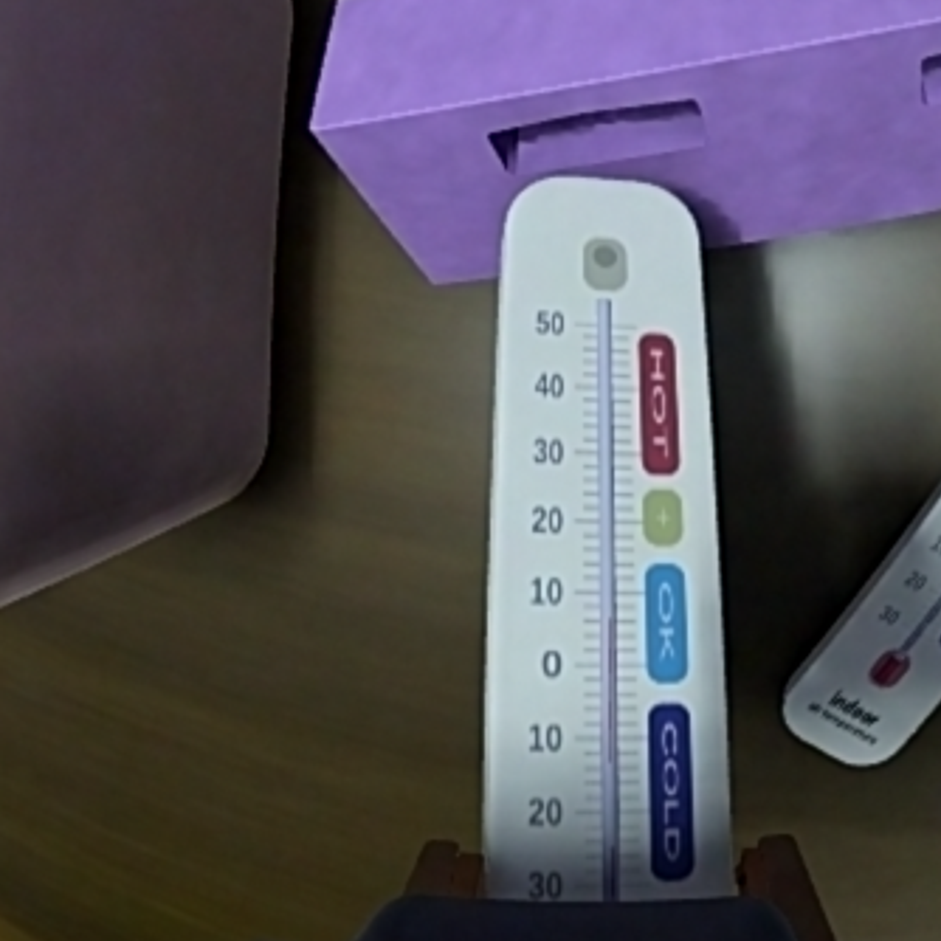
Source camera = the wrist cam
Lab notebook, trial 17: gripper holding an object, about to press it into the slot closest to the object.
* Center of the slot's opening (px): (597, 137)
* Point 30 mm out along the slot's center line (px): (598, 297)
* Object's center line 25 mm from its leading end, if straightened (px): (600, 326)
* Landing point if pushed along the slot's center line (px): (599, 150)
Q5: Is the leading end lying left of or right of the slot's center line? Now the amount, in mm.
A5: 0 mm
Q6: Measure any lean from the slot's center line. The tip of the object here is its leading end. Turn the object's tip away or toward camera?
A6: away
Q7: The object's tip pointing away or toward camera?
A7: toward
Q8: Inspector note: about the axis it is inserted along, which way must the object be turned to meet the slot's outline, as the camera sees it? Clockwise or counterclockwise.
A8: counterclockwise
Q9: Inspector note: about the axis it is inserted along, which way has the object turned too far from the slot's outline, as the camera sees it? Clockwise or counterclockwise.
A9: clockwise
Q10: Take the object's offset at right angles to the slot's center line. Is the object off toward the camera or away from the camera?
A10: away from the camera
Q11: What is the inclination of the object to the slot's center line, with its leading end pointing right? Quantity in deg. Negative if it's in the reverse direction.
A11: 0
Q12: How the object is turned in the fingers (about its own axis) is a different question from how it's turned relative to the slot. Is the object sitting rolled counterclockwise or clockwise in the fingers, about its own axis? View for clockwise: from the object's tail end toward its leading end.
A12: Clockwise
